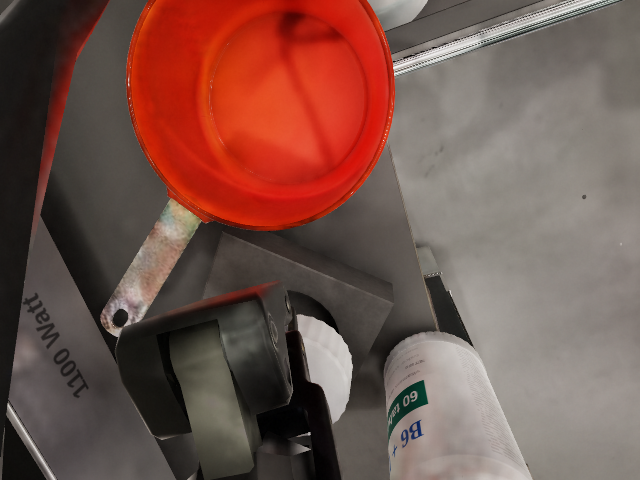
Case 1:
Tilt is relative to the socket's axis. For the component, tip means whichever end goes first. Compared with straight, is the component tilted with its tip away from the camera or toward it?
It's tilted with its tip away from the camera.
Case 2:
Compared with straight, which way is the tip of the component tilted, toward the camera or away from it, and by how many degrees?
Away from the camera, 3°
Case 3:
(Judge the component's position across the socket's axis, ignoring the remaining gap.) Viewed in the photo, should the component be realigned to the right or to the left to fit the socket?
Left
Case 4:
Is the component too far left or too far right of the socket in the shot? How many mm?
Right, 9 mm
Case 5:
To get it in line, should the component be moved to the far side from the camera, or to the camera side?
To the camera side, 3 mm.
